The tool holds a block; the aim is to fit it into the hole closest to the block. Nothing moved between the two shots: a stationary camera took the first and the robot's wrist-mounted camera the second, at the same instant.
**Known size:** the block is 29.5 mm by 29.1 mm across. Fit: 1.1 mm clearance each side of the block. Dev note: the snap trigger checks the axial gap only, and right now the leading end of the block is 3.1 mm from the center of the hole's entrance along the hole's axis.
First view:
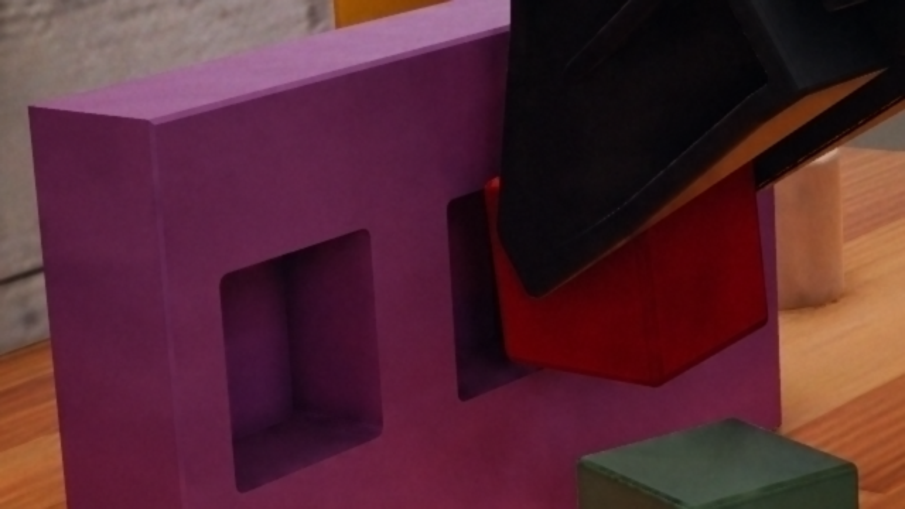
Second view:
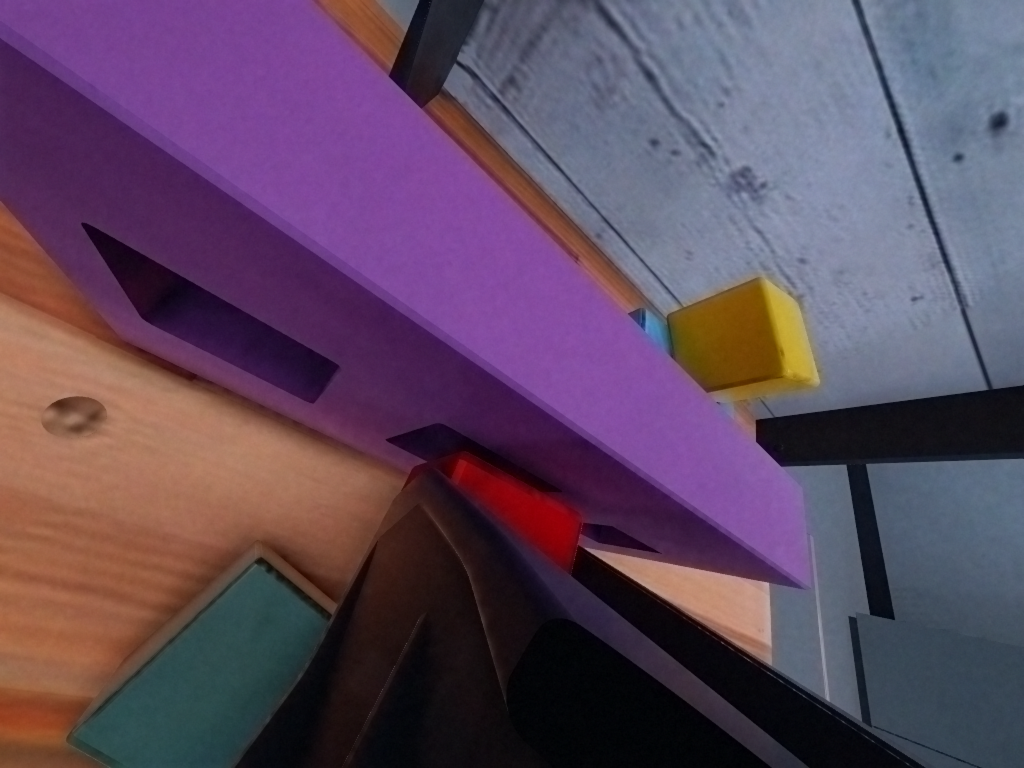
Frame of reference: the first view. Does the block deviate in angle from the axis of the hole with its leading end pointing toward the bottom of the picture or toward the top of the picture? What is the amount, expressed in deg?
0°
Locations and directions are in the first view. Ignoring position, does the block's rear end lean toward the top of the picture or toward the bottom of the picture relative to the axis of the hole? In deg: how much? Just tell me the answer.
0°
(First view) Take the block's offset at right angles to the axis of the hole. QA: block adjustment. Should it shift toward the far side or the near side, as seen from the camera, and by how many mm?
Near side, 3 mm
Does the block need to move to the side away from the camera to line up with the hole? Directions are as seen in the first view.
No
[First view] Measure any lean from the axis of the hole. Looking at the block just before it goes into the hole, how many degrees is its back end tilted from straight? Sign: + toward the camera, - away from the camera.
+2°
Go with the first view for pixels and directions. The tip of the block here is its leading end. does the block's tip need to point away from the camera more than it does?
no
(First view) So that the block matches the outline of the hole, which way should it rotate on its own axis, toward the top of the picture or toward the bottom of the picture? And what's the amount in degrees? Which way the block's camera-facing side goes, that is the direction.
6° up
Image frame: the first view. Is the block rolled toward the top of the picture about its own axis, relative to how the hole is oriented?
no
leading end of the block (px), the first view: (551, 243)
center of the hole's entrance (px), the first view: (516, 279)
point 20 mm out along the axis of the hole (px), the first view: (621, 294)
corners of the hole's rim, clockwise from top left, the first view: (445, 201), (573, 159), (582, 352), (458, 404)
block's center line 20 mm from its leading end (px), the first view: (653, 257)
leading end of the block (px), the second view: (492, 486)
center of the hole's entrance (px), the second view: (467, 464)
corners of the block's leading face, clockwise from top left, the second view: (413, 463), (464, 446), (587, 514), (510, 512)
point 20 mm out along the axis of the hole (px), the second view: (430, 558)
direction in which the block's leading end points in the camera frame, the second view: [0.32, -0.81, 0.49]
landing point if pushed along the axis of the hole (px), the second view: (497, 473)
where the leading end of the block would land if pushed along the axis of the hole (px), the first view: (535, 241)
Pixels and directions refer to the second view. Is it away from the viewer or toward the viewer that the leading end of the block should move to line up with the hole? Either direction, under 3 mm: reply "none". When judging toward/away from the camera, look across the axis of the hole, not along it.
none
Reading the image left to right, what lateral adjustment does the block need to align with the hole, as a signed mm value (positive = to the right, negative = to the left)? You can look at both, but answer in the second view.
-7 mm
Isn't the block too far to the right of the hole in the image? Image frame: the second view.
Yes
